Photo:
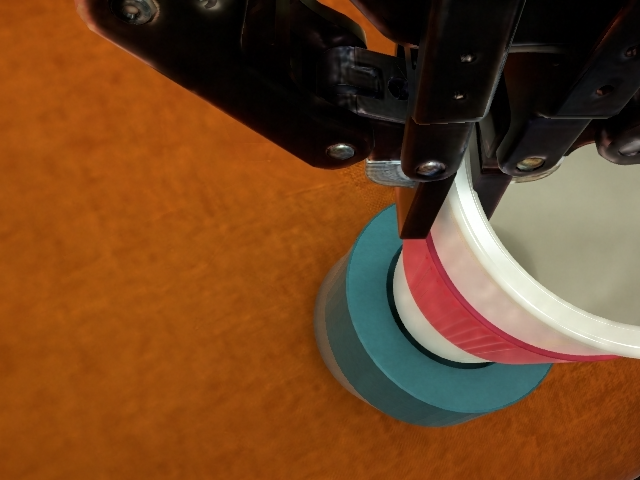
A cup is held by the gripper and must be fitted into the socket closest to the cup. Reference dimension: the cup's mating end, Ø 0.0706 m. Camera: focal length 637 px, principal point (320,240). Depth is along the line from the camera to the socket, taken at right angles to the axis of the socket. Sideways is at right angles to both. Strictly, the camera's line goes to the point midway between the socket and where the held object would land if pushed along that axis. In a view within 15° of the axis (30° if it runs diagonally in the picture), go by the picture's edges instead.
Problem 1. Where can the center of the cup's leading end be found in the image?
(465,289)
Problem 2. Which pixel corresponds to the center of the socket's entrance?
(457,294)
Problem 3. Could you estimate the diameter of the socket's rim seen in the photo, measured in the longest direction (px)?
153
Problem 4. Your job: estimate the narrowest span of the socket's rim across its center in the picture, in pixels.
127
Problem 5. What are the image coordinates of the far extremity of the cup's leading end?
(518,246)
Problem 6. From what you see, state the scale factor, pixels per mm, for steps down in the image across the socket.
2.1
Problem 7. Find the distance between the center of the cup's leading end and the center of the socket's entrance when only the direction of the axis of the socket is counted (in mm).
8.2
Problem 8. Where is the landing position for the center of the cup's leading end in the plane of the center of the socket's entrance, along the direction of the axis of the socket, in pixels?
(458,295)
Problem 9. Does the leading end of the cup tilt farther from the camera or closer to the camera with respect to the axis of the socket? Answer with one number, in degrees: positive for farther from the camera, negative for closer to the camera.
14
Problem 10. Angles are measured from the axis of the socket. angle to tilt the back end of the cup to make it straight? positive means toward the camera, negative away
-14°
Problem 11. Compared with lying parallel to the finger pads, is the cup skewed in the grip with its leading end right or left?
left
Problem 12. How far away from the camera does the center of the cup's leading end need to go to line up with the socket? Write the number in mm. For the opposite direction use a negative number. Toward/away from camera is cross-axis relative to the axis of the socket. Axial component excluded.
-0.2
